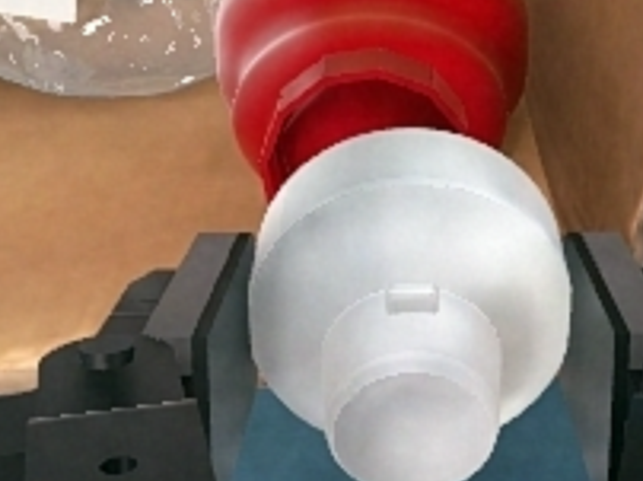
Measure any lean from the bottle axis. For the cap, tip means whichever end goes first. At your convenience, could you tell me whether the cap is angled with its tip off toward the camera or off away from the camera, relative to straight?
Toward
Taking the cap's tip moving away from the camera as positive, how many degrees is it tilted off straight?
-7°
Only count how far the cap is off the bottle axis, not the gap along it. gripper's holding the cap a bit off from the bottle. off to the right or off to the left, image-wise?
to the right
